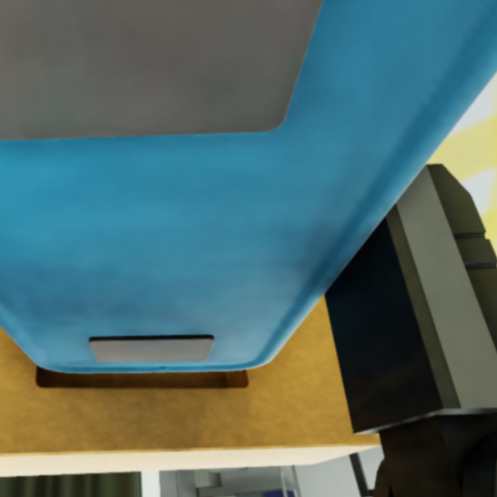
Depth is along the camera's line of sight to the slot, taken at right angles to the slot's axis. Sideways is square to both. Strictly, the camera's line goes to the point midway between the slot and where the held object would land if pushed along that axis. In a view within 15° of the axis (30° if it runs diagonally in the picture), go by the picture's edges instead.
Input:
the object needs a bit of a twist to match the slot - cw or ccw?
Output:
ccw

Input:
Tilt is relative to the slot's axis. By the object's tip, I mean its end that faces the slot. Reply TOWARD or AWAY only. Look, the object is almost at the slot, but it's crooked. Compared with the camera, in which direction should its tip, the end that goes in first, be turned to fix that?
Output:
TOWARD

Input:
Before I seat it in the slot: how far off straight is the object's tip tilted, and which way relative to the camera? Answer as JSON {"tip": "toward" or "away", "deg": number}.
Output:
{"tip": "away", "deg": 11}

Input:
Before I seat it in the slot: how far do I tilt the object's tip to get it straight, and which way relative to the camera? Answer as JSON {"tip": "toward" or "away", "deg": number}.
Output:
{"tip": "toward", "deg": 11}

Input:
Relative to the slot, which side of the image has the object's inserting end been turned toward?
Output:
Right

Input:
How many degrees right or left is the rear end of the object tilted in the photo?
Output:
11° left.

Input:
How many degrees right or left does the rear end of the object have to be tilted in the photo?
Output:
11° right.
